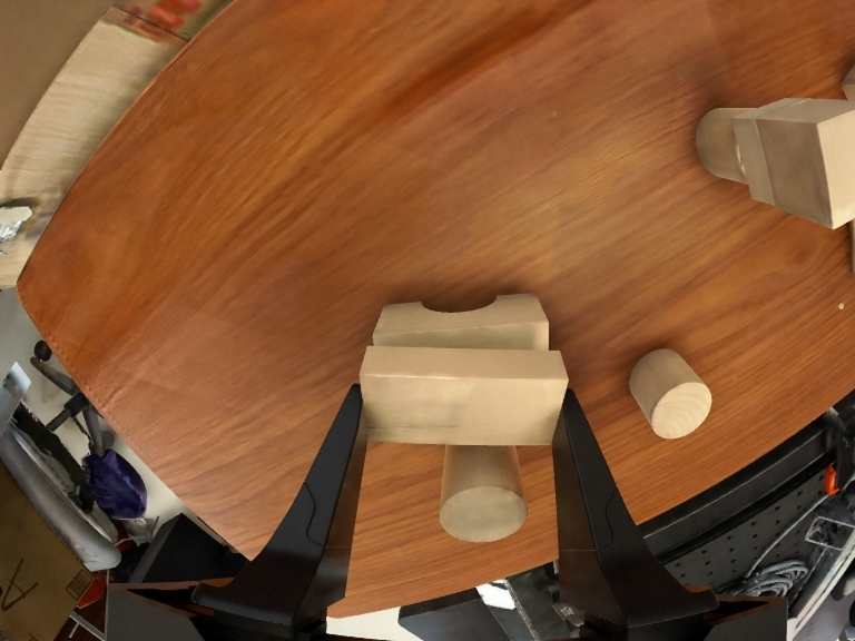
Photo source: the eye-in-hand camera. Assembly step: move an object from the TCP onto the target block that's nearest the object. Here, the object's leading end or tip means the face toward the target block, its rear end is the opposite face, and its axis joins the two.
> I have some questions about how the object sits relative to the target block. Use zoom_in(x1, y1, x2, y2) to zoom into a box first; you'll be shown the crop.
zoom_in(250, 190, 620, 560)
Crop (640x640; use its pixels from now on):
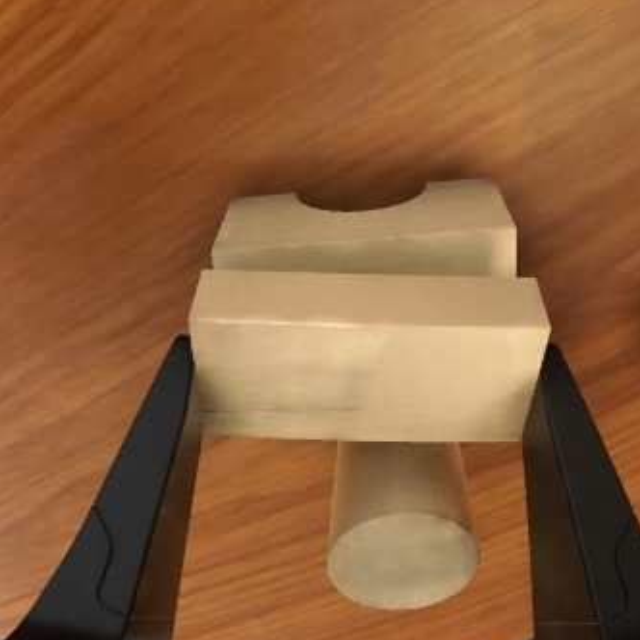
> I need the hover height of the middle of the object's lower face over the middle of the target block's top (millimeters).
12
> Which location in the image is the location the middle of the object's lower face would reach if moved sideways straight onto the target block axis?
(368, 336)
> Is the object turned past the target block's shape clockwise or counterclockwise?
clockwise
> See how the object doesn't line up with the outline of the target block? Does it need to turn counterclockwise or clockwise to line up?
counterclockwise
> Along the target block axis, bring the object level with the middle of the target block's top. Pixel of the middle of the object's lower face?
(366, 303)
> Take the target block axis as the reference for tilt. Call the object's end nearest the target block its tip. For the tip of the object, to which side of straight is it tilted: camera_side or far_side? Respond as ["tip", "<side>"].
["tip", "camera_side"]
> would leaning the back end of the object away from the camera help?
no
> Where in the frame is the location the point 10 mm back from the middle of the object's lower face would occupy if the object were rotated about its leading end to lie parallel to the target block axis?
(367, 364)
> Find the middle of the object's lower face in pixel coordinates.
(366, 334)
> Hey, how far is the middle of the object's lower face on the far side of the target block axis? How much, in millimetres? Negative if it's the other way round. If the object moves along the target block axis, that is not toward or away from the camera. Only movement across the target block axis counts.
-1
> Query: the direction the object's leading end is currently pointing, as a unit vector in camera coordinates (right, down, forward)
[0.05, -0.55, 0.83]
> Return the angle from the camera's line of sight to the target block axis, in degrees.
30.0
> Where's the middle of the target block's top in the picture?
(367, 305)
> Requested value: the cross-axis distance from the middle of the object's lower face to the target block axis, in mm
1
